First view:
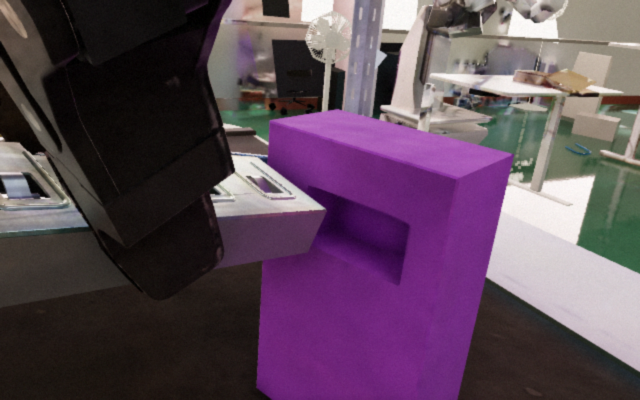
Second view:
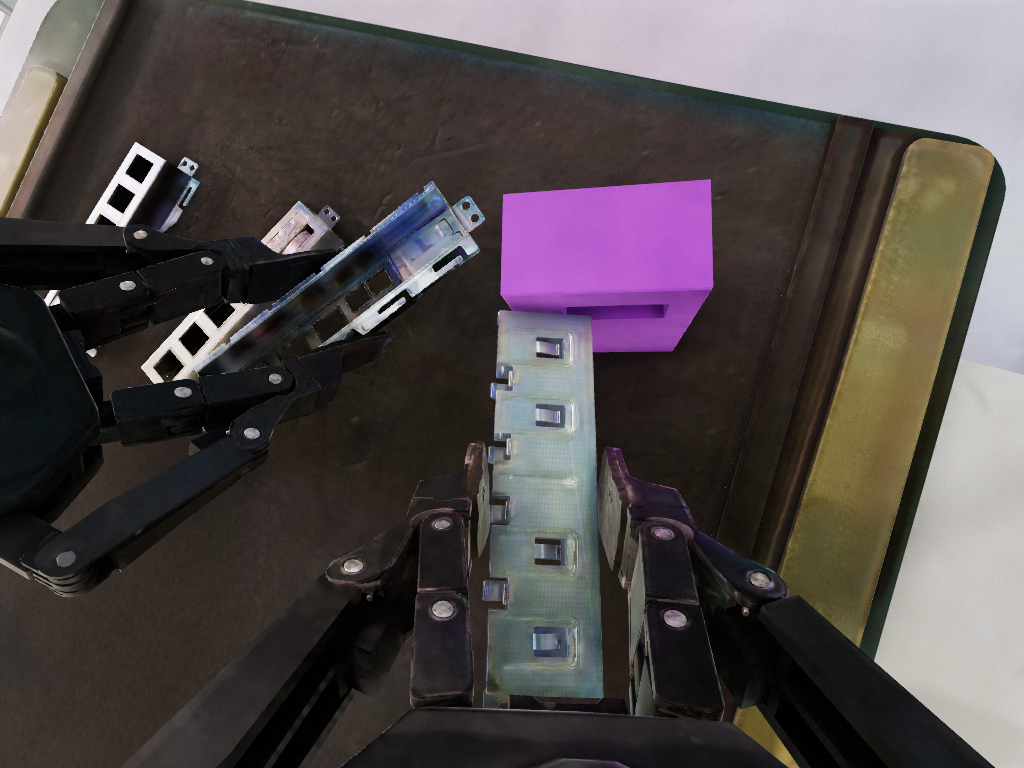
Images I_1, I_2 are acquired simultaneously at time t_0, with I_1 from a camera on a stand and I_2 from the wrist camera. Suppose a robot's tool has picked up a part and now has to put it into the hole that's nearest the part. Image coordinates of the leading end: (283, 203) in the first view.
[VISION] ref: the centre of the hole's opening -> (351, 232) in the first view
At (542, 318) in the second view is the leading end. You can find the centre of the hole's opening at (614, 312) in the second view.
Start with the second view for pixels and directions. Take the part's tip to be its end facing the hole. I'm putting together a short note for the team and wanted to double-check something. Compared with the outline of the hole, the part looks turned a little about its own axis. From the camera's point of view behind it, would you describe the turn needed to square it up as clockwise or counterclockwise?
Counterclockwise
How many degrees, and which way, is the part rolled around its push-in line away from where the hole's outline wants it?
14° clockwise.
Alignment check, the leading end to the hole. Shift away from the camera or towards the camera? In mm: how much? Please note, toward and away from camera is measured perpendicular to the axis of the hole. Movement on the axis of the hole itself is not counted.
0.3 mm towards
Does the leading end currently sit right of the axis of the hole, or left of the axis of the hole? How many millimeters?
24.5 mm left
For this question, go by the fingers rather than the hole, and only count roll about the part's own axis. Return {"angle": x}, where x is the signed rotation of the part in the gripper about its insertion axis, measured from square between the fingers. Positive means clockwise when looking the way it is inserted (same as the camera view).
{"angle": 4}
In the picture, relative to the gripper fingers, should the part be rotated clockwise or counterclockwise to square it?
It should be rotated counterclockwise.
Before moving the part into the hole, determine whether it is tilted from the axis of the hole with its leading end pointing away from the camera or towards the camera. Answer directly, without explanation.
Away
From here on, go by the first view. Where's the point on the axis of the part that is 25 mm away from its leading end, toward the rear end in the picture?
(220, 207)
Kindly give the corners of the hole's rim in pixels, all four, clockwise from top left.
(306, 183), (410, 222), (399, 287), (302, 241)
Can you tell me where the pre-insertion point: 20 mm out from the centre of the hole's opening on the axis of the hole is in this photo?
(302, 254)
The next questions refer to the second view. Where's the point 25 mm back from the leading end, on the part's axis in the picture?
(541, 386)
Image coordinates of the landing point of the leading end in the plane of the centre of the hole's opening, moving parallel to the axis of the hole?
(542, 313)
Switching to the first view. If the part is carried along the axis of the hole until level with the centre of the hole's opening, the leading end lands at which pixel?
(288, 201)
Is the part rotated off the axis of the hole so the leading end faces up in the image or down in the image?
Down
